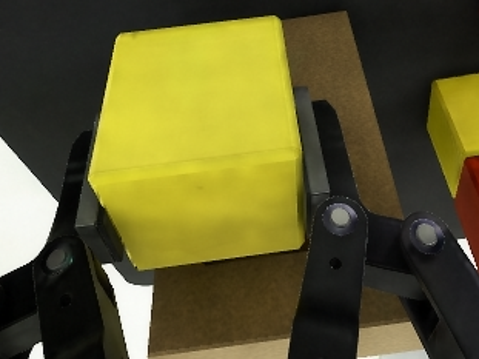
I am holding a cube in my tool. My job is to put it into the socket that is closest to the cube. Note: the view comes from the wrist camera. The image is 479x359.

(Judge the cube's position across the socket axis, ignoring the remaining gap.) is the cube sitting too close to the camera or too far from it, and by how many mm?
too close to the camera, 7 mm
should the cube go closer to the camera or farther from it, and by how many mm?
farther from the camera, 7 mm
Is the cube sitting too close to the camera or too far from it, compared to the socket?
Too close
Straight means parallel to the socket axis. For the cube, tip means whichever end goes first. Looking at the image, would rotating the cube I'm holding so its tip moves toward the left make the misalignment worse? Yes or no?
Yes
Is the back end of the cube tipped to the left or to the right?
right
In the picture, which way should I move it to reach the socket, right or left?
right
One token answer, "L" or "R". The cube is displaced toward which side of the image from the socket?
L
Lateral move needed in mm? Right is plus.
13 mm
